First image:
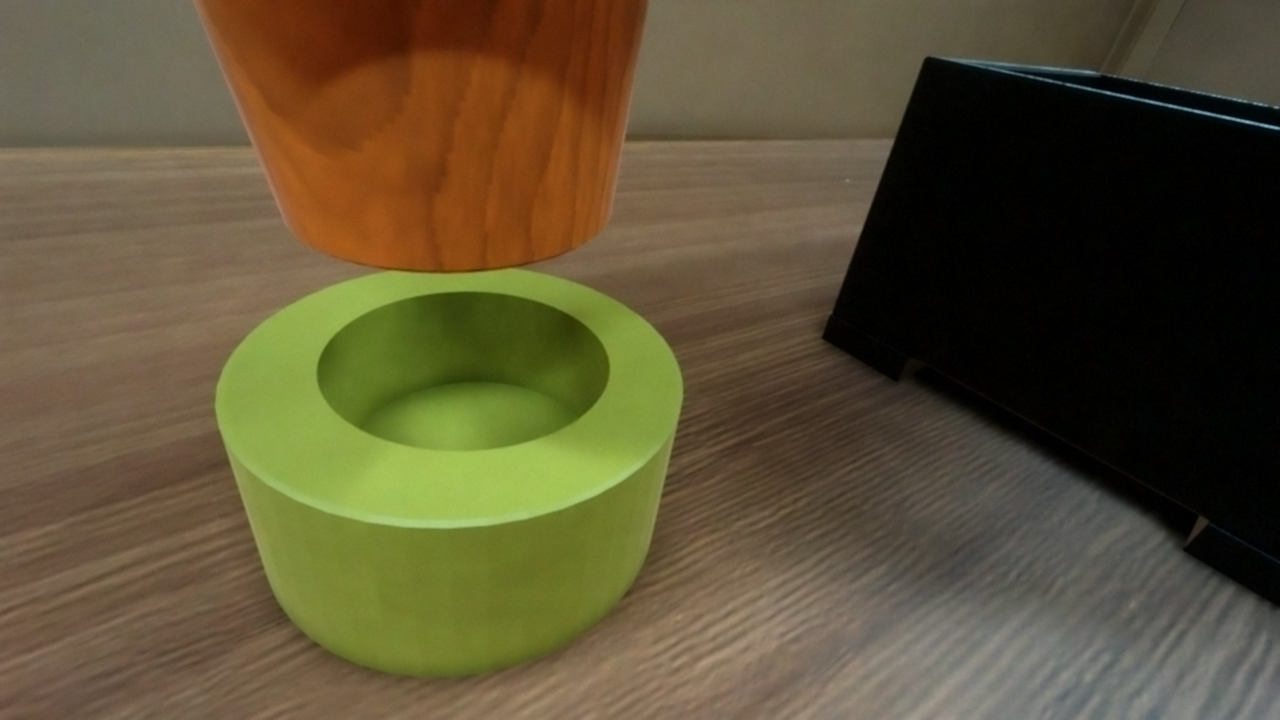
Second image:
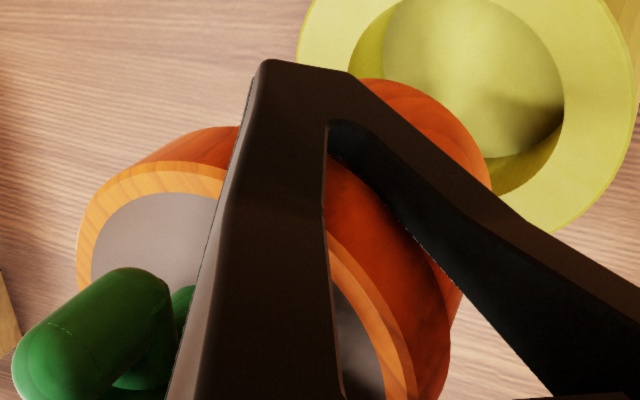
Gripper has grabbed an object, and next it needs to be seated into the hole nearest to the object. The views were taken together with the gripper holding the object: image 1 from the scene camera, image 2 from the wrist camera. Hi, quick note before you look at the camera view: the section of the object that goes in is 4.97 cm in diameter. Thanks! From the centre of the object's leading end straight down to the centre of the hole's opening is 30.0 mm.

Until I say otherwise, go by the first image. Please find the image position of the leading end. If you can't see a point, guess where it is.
[458, 209]

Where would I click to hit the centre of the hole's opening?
[472, 356]

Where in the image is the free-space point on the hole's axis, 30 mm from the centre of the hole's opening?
[469, 195]

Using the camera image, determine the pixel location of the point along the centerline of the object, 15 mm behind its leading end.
[448, 99]

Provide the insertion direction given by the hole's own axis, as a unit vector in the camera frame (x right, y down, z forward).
[-0.14, 0.83, 0.54]

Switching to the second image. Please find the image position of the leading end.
[385, 182]

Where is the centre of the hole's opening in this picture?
[448, 103]

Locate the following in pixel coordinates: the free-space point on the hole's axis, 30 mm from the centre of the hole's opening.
[404, 162]

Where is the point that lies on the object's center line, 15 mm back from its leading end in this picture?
[352, 217]

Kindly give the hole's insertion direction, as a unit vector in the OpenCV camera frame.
[0.42, -0.48, 0.77]

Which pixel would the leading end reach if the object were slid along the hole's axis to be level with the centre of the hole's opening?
[431, 123]

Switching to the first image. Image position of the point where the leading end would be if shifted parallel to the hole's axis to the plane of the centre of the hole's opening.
[463, 377]

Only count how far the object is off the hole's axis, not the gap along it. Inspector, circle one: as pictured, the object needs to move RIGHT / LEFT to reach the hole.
Right

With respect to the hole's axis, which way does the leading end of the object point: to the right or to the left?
Right

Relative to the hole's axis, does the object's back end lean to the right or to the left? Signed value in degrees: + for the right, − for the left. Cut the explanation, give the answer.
-3.6

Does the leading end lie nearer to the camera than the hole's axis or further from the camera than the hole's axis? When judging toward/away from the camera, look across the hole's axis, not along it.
Nearer

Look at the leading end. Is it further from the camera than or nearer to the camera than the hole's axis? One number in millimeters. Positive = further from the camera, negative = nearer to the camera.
-6
